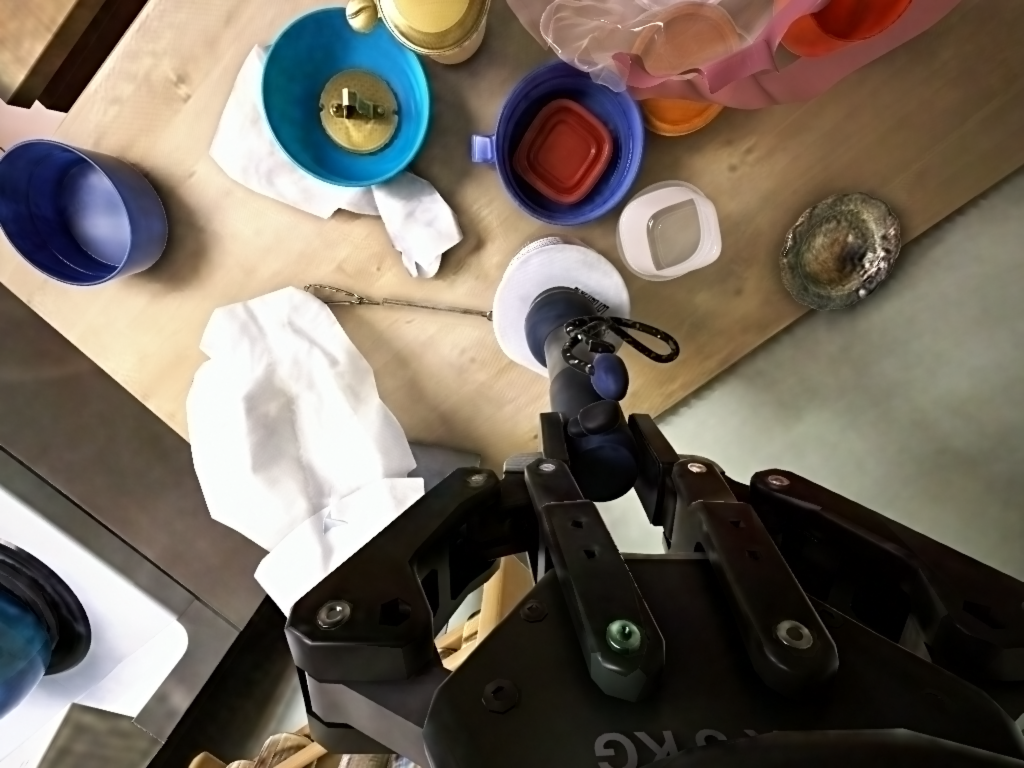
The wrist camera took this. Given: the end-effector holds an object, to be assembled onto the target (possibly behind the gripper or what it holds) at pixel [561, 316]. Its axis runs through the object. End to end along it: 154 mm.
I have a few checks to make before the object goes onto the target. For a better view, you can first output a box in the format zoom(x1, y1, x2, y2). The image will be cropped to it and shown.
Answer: zoom(390, 190, 720, 520)
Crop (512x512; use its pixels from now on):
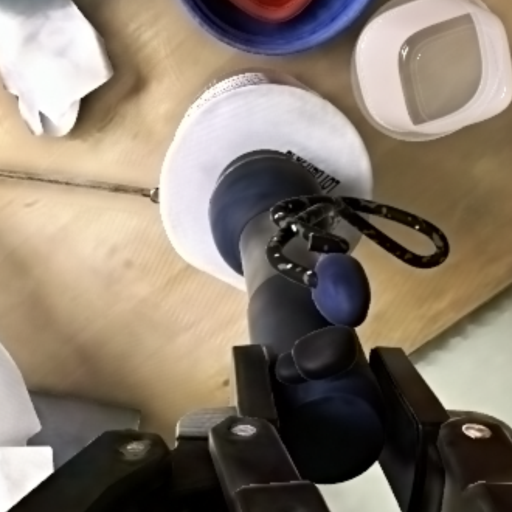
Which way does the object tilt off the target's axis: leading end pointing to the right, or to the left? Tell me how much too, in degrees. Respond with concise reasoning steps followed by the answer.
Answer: Leading end at [262, 197]
50 mm back along its center line: [276, 246]
If it were straight, that would be at [271, 230]
The difference has a component of 5.3 px to the right
At about 3.07 px/mm, that's 5.3 / 3.07 = 1.7 mm
Its back end leans asin(1.7 / 50) = 2° that way, so its leading end points to the left
=> Left, 2°
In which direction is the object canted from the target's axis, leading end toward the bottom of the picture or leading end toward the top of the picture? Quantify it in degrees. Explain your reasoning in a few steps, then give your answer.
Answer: Leading end at [262, 197]
50 mm back along its center line: [276, 246]
If it were straight, that would be at [271, 230]
The difference has a component of 15.9 px toward the bottom of the picture
At about 2.96 px/mm, that's 15.9 / 2.96 = 5.4 mm
Its back end leans asin(5.4 / 50) = 6° that way, so its leading end points toward the top of the picture
=> Up, 6°
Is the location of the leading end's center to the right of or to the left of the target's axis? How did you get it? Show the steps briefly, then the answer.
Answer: Leading end at [262, 197], target at [266, 195]
Gap along the axis ≈ 6.0 mm
Pushed straight on, it lands at [261, 194]
Its miss has a component of 4.3 px to the left
Scale that way ≈ 2.53 px/mm
Offset = 4.3 / 2.53 = 1.7 mm
=> Left
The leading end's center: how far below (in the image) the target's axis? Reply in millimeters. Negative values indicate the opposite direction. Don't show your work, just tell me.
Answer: -0.6
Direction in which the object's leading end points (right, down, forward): [0.00, -0.45, 0.89]
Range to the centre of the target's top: 29.7 cm
